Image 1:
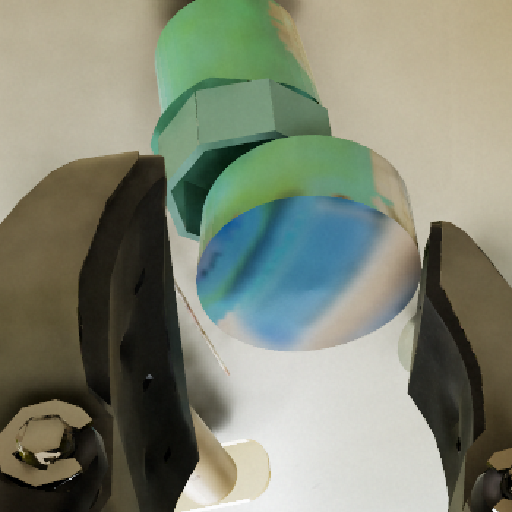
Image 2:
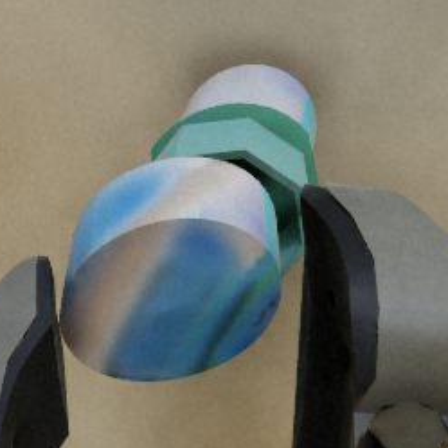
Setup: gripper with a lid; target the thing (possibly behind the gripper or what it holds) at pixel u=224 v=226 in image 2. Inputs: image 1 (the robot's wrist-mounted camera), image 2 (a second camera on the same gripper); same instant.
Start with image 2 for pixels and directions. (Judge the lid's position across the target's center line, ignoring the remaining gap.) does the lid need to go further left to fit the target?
no
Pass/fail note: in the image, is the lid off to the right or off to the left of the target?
Off to the left
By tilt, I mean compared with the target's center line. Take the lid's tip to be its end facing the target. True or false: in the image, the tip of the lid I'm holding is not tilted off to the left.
False
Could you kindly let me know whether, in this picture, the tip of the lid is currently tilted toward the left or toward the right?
The tip is tilted toward the left.
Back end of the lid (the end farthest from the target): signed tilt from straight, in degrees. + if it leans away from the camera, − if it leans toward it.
8°
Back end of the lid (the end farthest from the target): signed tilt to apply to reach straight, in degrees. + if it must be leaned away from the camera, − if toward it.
-8°
